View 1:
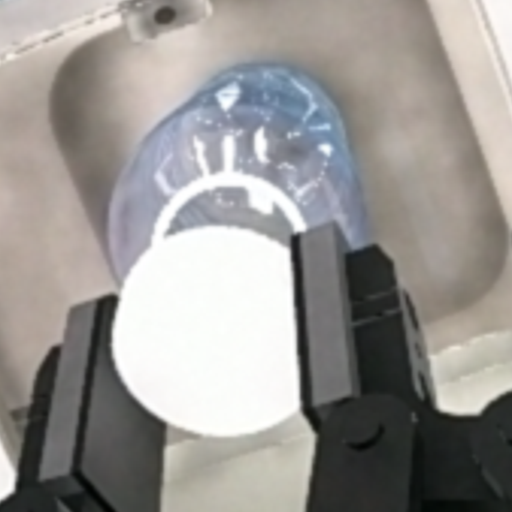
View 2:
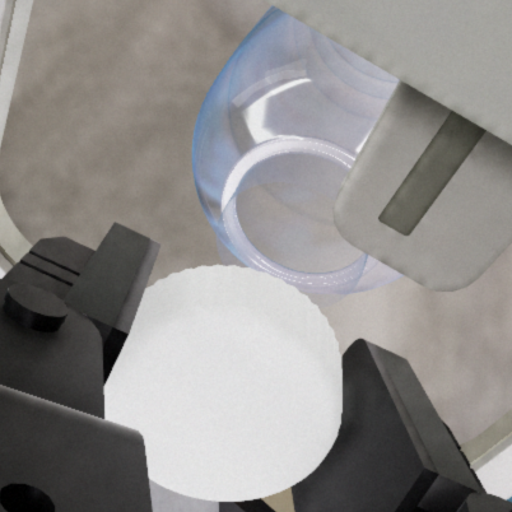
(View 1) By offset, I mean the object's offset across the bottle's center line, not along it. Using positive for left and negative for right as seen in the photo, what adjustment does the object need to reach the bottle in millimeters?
+1.8 mm
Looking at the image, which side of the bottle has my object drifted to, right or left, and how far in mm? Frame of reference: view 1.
Right, 1.8 mm
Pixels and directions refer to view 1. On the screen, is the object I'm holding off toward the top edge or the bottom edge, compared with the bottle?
bottom
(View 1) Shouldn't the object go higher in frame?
Yes
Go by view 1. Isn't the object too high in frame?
No
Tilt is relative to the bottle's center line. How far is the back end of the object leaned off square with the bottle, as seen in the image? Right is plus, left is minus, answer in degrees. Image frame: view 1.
-2°
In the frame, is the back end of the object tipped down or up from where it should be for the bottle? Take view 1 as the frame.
down
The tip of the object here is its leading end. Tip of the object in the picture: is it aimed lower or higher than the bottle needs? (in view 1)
higher
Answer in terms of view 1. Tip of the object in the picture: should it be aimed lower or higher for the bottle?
lower
